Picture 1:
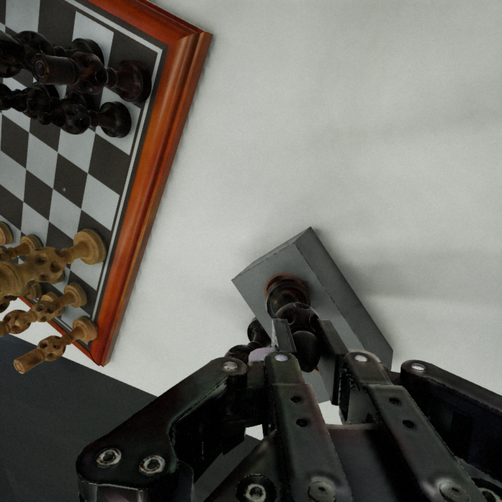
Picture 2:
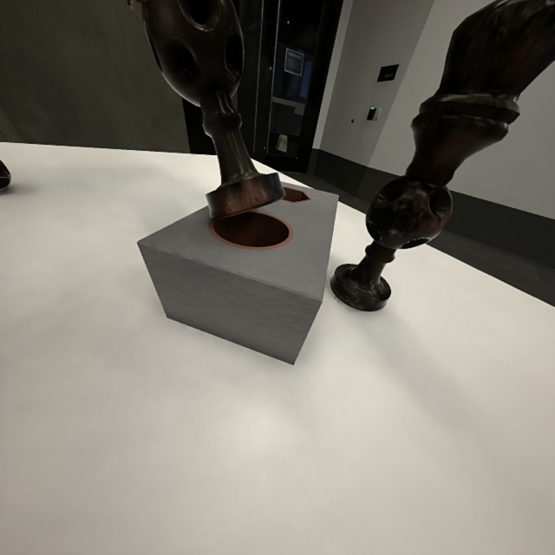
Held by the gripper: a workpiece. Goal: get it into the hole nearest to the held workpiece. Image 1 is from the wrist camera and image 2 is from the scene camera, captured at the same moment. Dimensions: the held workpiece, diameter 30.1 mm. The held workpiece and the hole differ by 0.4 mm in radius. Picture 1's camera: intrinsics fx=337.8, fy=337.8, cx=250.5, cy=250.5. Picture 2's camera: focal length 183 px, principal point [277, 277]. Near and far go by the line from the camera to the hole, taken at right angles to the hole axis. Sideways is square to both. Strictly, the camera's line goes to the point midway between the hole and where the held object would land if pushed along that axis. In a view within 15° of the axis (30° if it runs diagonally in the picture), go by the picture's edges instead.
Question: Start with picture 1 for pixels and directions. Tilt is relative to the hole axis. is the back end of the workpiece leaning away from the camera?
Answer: no
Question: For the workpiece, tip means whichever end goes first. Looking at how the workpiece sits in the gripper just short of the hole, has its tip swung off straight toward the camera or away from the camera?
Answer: Its tip has swung 23° away from the camera.
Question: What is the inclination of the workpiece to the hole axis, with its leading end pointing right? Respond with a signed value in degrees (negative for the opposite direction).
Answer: -16
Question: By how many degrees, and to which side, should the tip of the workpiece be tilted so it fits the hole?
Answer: 16° to the right
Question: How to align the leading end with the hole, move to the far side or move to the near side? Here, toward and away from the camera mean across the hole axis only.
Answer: far side
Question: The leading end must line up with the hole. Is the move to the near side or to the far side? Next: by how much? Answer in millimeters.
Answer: far side, 1.6 mm
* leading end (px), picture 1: [286, 300]
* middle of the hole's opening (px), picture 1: [287, 295]
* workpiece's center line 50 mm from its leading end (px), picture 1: [298, 330]
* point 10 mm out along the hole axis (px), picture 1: [282, 302]
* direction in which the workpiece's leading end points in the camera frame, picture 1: [-0.02, -0.17, 0.99]
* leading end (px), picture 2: [249, 208]
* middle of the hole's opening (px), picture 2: [252, 227]
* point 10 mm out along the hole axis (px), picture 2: [254, 202]
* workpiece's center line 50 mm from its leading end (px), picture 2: [190, 27]
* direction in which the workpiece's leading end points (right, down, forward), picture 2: [0.27, 0.87, 0.42]
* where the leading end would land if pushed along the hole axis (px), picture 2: [248, 224]
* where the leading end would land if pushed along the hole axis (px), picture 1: [290, 295]
